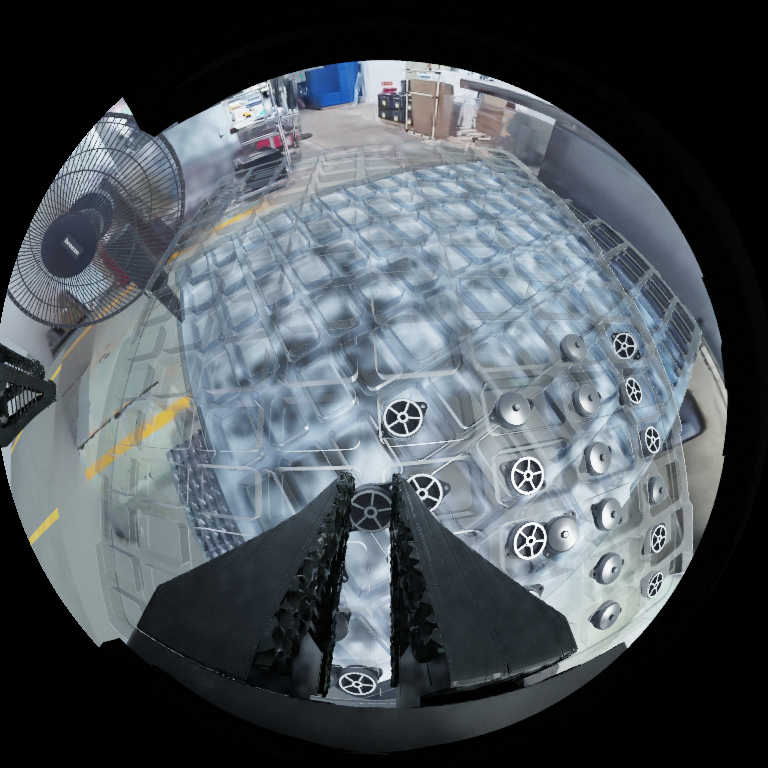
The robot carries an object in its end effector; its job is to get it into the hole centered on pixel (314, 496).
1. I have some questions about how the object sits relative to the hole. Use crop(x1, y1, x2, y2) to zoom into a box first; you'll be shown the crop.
crop(190, 270, 600, 680)
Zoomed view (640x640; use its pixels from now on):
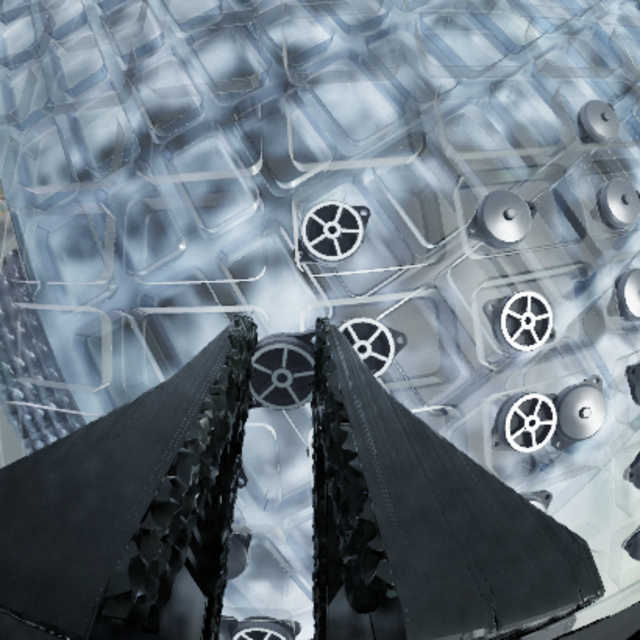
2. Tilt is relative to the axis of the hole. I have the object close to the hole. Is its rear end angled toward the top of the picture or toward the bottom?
Bottom
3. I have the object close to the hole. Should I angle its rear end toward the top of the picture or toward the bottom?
Top
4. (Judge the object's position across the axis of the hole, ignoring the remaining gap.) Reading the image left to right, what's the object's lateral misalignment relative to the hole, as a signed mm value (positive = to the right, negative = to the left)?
+24.8 mm
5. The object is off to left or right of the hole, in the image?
Right
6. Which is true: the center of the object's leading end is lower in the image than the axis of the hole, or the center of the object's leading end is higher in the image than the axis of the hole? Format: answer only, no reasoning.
Lower
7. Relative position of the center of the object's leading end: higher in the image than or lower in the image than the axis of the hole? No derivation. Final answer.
Lower
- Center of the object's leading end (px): [283, 368]
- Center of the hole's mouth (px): [193, 353]
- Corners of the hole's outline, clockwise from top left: [123, 305], [268, 302], [274, 400], [125, 397]
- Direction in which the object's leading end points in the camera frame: [0.01, 0.08, 1.00]
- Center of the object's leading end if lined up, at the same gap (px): [188, 353]
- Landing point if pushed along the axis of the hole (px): [285, 366]
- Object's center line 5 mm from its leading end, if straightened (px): [281, 369]
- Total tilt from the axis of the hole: 18°
